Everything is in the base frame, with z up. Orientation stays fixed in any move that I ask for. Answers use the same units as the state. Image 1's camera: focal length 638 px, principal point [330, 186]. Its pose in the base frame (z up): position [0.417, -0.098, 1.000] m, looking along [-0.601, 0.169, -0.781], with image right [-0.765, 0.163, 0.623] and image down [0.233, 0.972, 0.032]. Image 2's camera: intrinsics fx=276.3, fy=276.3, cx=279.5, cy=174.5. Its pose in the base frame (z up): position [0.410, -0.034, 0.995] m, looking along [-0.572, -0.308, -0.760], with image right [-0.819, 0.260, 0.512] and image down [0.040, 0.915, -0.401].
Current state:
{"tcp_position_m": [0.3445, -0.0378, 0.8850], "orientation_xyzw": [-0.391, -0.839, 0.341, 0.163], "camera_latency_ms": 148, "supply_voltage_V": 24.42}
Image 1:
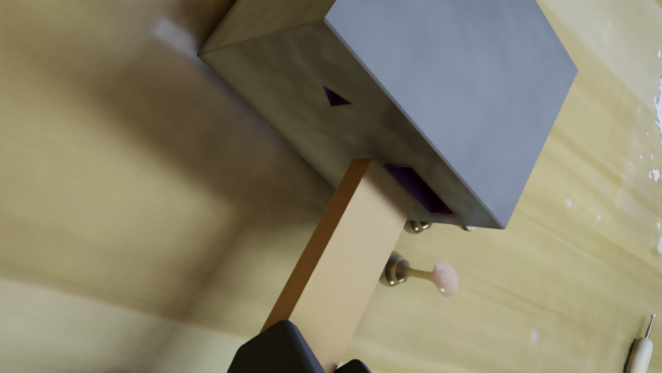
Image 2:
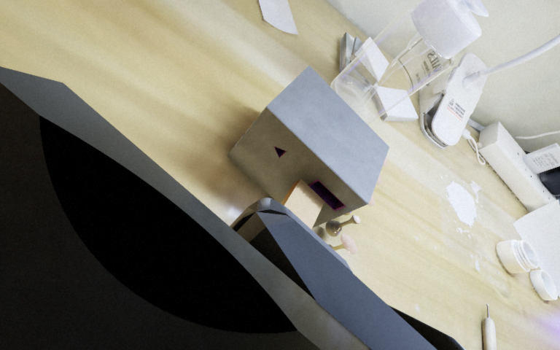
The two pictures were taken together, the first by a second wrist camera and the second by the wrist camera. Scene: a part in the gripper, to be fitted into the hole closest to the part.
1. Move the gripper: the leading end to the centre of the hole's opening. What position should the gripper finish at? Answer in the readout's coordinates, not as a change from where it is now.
[0.3371, -0.0332, 0.8900]

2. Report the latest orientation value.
[-0.391, -0.839, 0.341, 0.163]
